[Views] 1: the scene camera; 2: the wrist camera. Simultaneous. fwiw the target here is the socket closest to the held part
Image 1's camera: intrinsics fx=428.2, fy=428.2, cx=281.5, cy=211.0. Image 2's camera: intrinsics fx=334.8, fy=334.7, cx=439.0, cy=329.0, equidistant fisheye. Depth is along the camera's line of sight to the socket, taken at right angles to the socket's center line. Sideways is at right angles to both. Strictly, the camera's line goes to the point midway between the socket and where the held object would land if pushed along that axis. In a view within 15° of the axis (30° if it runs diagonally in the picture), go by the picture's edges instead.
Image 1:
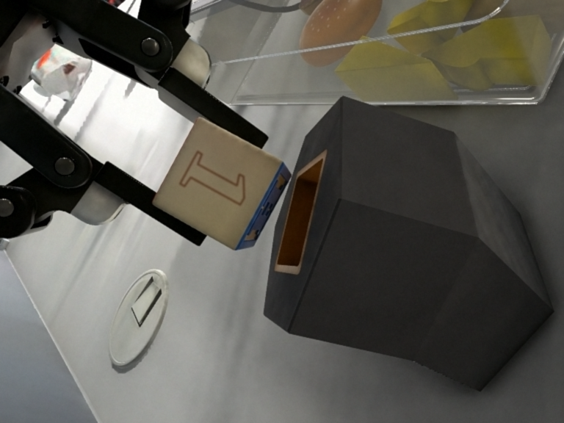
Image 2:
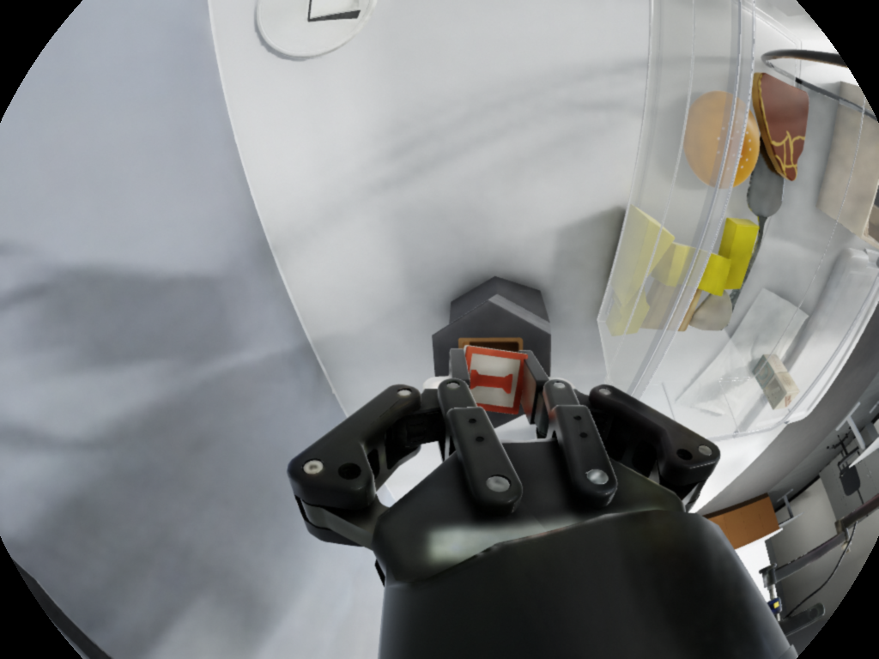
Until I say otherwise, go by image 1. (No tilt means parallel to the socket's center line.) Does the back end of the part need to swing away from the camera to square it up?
No

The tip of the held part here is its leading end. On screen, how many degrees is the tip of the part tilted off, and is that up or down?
13°, down

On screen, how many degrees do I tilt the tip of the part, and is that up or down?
13°, up

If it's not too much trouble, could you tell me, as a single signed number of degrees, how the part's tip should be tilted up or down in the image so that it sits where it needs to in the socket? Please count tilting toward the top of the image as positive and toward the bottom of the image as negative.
+13°
